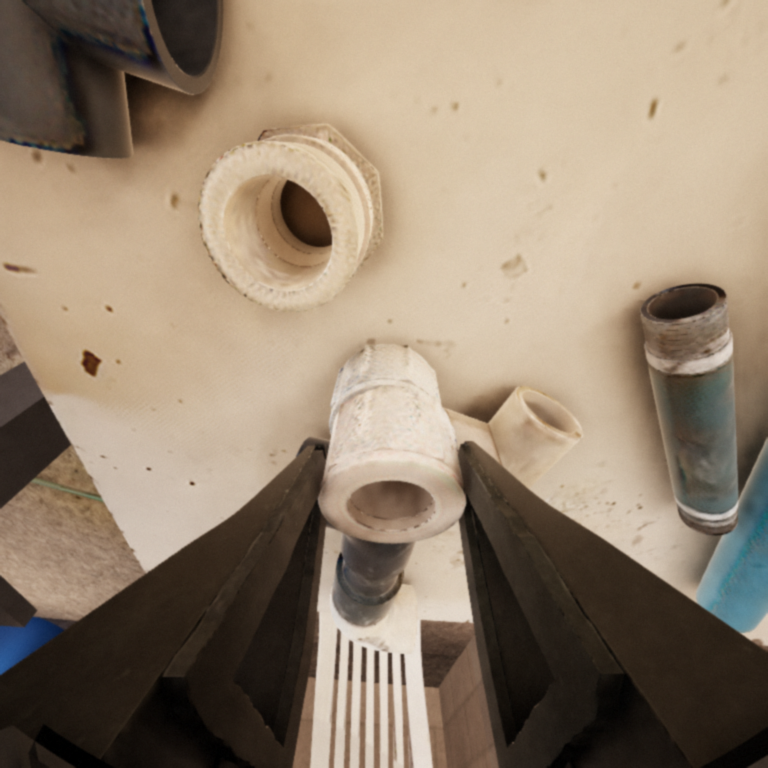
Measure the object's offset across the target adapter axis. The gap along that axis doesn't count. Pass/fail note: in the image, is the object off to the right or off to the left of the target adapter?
Off to the right
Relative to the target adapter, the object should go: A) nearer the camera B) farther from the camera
B
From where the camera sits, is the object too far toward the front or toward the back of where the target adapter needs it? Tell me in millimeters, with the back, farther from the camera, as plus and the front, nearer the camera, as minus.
-2.3 mm
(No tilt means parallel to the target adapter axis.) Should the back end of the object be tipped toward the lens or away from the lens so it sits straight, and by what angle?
Toward the lens, 3.4°
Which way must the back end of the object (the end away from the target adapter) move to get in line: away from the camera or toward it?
Toward it
